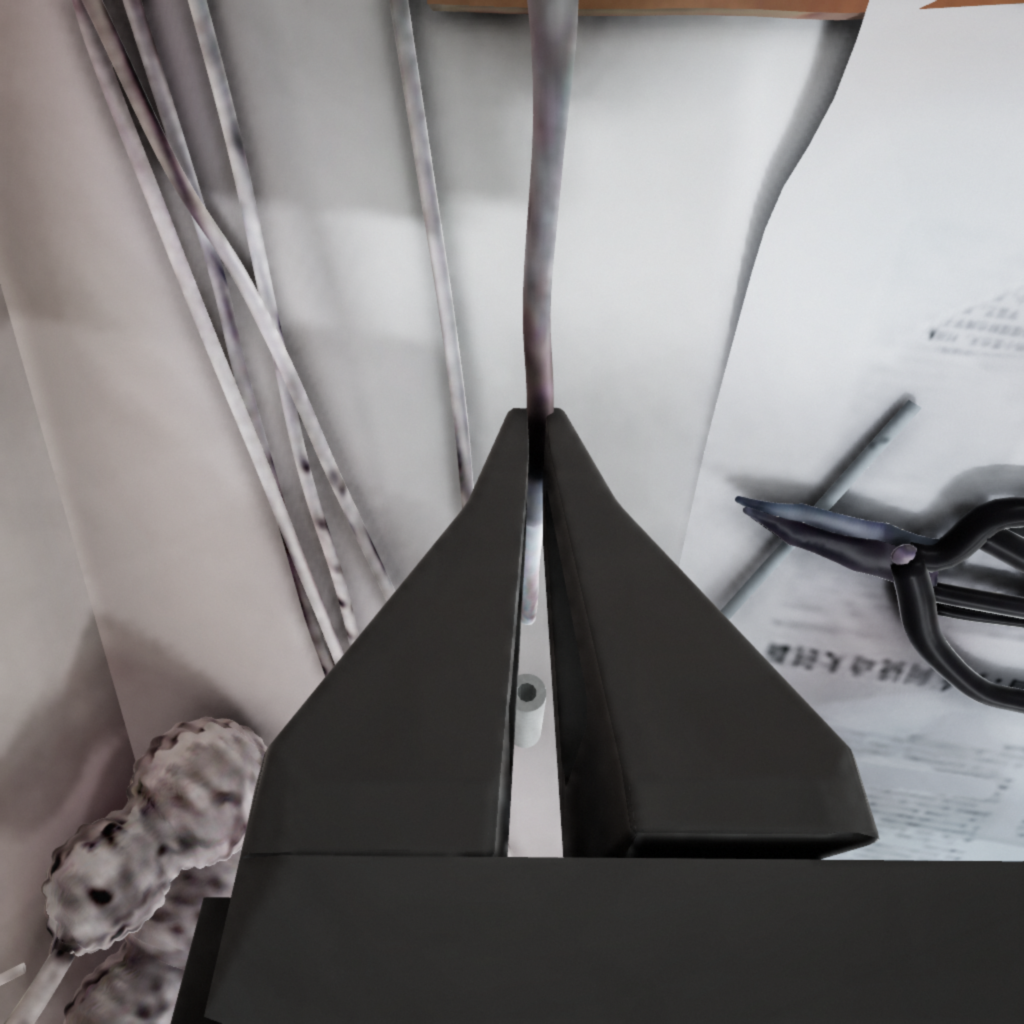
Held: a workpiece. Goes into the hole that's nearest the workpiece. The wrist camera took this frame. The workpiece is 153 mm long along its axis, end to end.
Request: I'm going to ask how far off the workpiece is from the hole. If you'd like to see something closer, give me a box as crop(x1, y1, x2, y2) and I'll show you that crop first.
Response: crop(450, 580, 660, 790)
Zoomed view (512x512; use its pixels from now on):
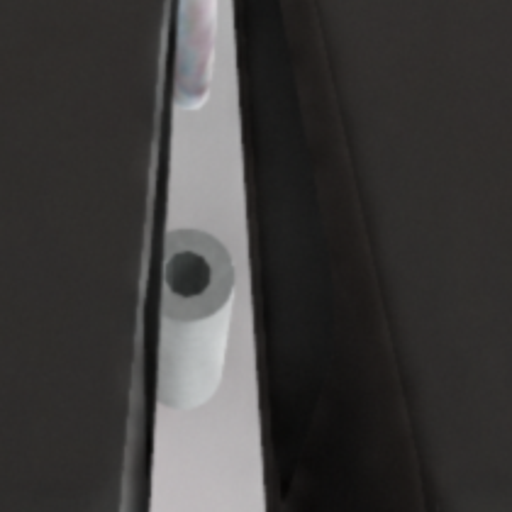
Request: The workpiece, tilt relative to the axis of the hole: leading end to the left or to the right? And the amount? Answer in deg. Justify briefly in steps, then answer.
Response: Leading end at (189, 92)
10 mm back along its center line: (190, 52)
If it were straight, that would be at (191, 53)
The difference has a component of 1.2 px to the left
At about 8.86 px/mm, that's 1.2 / 8.86 = 0.1 mm
Its back end leans asin(0.1 / 10) = 1° that way, so its leading end points to the right
Answer: 1° right
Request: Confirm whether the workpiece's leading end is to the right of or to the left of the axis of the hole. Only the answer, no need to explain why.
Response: left
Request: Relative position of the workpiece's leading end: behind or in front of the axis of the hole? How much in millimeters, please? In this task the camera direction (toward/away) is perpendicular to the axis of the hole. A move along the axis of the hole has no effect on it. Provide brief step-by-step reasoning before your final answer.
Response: Leading end at (189, 92), hole at (187, 274)
Gap along the axis ≈ 37.0 mm
Pushed straight in, it lands at (183, 208)
Its miss has a component of 64.8 px away from the viewer
Scale that way ≈ 7.1 px/mm
Offset = 64.8 / 7.1 = 9.1 mm
Answer: 9.1 mm behind
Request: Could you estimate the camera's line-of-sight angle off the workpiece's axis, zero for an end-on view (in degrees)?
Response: 26
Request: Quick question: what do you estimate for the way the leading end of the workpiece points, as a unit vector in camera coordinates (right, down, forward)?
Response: [0.01, 0.59, 0.81]
